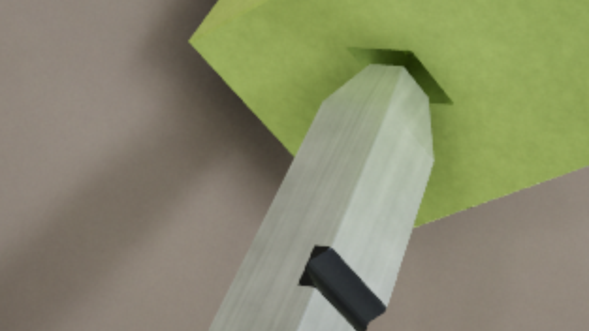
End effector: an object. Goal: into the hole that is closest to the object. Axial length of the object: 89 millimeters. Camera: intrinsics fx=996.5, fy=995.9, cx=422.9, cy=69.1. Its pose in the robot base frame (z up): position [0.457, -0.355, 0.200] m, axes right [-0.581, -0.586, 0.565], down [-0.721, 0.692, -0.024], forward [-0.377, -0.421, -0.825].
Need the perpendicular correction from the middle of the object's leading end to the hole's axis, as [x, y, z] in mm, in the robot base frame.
[-0.9, 0.7, -1.3]

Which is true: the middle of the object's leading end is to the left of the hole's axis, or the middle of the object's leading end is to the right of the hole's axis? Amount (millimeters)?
right, 0.1 mm

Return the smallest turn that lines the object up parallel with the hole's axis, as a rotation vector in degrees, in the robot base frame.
[-3, 0, 1]

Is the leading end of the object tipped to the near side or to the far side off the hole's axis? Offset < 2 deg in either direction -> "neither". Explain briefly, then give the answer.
If it were straight, the object would be seen about 41° from end-on
It's seen about 38° from end-on
Its rear end leans 41 - 38 = 3° to the near side, so its leading end points to the far side
Answer: far side

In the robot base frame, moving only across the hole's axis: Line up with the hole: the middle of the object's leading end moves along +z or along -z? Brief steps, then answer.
Move right ≈ -0.1 mm, along [-0.82, -0.27, 0.49]
Move to the far side ≈ 1.7 mm, along [-0.57, 0.40, -0.72]
z: -0.1 × 0.49 + 1.7 × -0.72 = -1.3 mm
Answer: -z

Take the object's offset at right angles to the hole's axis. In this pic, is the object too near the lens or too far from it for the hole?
Too near

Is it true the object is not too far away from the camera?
Yes
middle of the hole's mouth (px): [400, 76]
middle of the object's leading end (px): [399, 80]
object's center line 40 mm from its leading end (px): [315, 287]
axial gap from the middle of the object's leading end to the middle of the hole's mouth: 3.0 mm
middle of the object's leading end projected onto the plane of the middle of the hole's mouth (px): [404, 68]
